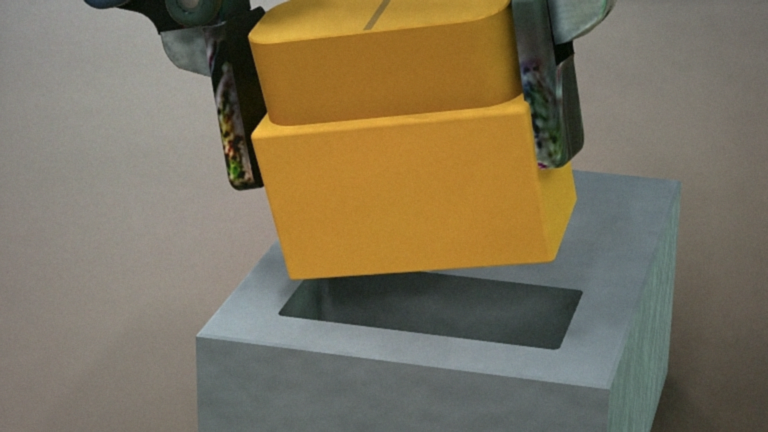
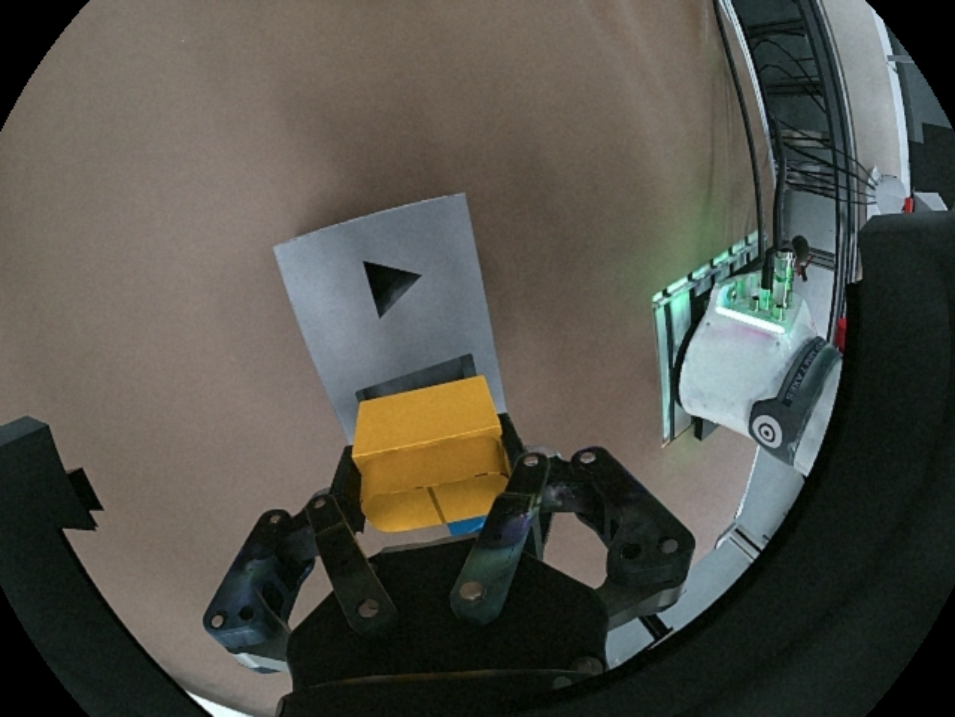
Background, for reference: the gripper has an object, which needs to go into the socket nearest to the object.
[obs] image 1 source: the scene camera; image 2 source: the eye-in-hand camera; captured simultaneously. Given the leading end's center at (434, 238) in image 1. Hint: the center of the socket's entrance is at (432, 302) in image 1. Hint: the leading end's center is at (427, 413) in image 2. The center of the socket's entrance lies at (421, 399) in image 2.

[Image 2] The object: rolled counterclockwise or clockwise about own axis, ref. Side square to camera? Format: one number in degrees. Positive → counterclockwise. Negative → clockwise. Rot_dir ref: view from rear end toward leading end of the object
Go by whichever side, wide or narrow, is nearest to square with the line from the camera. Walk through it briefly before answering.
Across its leading end, its midline runs from (369, 425) to (488, 399)
Square to the camera, that would run from (366, 417) to (488, 407)
So it's rolled about 10° counterclockwise
Answer: 10
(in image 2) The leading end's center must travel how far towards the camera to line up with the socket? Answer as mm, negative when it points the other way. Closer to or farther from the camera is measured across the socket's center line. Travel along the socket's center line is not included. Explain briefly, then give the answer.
Image 2: leading end at (427, 413), socket at (421, 399)
Image 1: leading end at (434, 238), socket at (432, 302)
Let g be the gap along the axis, d the offset away from image 2's camera, and s the offset to the right in image 2
s ≈ -0.1 mm
In image 2 it looks 7.6 mm out along the axis: 0.51 g + 0.86 d = 7.6
In image 1 it looks 14.6 mm out along the axis: 0.91 g - 0.41 d - 0.05 s = 14.6
Solving: g = 15.8 mm, d = -0.5 mm
Answer: -0.5
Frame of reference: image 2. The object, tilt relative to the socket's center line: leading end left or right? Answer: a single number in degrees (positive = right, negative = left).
12
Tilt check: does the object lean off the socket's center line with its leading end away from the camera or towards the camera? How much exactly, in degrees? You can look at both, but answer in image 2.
6° towards
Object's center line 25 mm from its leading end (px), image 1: (412, 140)
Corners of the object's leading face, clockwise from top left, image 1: (326, 216), (578, 197), (554, 262), (288, 280)
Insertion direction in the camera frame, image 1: [-0.01, 0.93, 0.37]
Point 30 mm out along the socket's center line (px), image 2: (435, 428)
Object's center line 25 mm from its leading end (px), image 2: (431, 448)
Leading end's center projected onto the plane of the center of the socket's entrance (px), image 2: (421, 398)
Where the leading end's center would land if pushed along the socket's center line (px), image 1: (432, 301)
